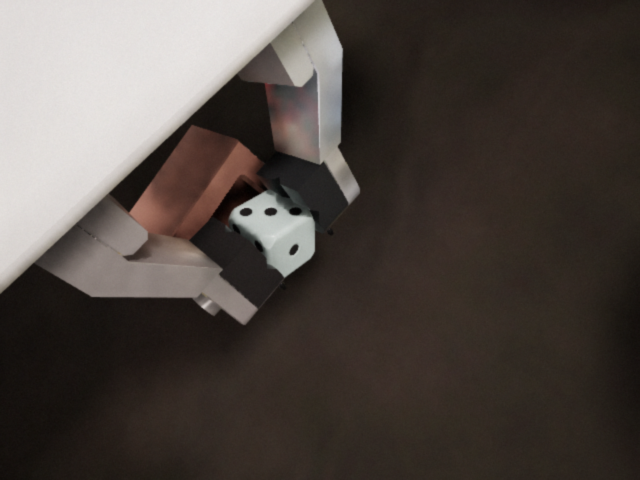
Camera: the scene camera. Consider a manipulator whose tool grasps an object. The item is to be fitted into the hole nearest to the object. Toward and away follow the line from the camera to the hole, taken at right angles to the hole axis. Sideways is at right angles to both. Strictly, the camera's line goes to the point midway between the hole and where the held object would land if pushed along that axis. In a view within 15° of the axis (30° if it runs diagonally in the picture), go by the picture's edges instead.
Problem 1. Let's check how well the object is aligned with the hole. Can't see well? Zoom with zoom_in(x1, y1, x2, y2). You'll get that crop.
zoom_in(150, 80, 330, 260)
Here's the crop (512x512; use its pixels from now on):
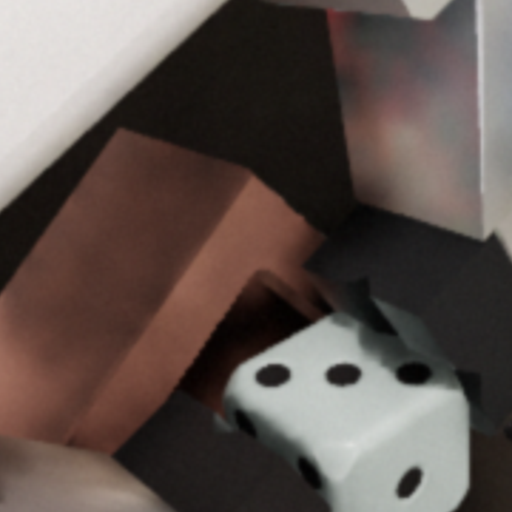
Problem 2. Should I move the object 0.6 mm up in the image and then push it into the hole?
No. Tilt the object's back end 4° up in the image and 14° towards the camera, pivoting on its leading end. Twist it 33° counterclockwise, as seen from its back end. Then make that move, and push it straight in.
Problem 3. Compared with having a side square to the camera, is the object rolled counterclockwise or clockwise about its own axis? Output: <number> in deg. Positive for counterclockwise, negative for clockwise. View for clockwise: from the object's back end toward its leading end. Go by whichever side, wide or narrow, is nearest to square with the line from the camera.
-34
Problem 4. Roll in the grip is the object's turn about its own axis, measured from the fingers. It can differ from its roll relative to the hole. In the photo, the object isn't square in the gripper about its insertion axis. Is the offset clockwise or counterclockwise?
Clockwise
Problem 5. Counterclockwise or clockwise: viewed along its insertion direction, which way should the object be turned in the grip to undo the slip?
It should be turned counterclockwise in the grip.
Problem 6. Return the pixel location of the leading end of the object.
[294, 401]
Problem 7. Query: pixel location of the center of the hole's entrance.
[271, 381]
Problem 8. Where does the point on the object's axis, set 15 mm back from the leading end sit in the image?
[405, 479]
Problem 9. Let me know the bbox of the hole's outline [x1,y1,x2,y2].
[157, 262, 372, 490]
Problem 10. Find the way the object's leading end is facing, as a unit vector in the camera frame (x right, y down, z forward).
[-0.72, -0.47, 0.50]
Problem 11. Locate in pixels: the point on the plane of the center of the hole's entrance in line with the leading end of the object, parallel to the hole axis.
[267, 385]
